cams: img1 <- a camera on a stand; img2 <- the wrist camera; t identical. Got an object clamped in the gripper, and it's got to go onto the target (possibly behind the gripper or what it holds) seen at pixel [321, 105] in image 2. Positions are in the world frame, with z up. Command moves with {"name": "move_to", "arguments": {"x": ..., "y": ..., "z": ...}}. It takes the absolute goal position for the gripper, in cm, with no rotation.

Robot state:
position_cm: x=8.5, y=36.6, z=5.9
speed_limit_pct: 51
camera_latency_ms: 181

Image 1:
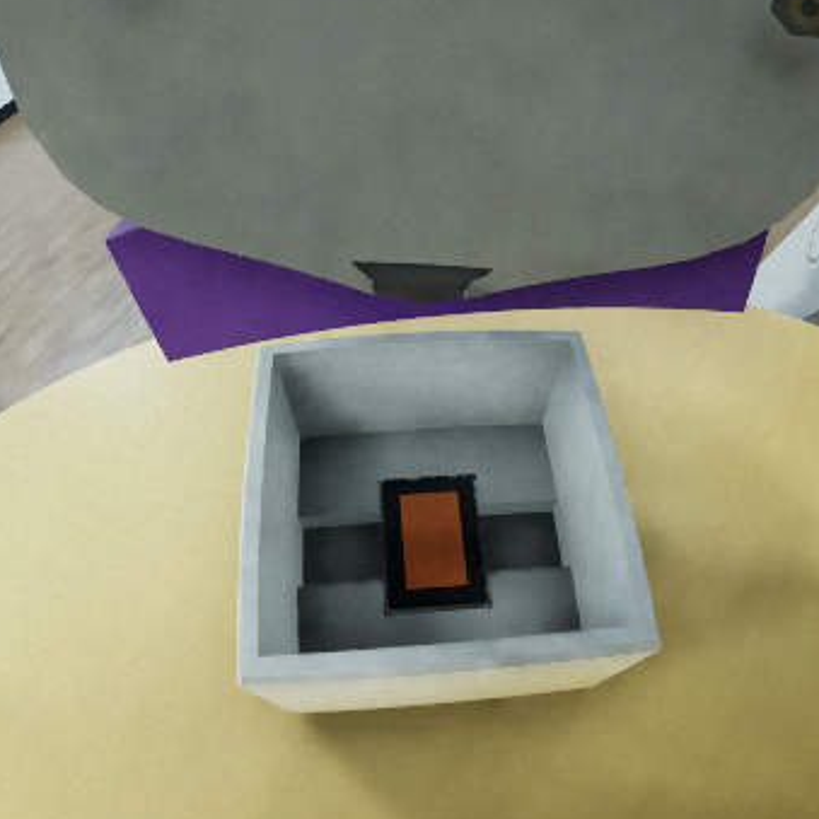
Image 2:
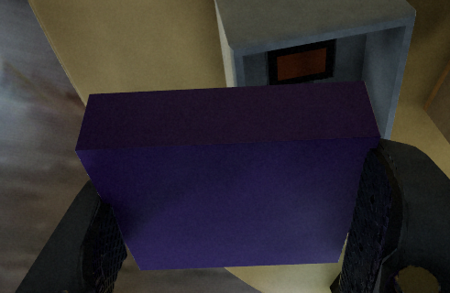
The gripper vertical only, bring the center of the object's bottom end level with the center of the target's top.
{"name": "move_to", "arguments": {"x": 8.5, "y": 36.6, "z": 3.6}}
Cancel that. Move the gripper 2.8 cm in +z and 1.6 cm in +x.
{"name": "move_to", "arguments": {"x": 10.1, "y": 36.6, "z": 8.7}}
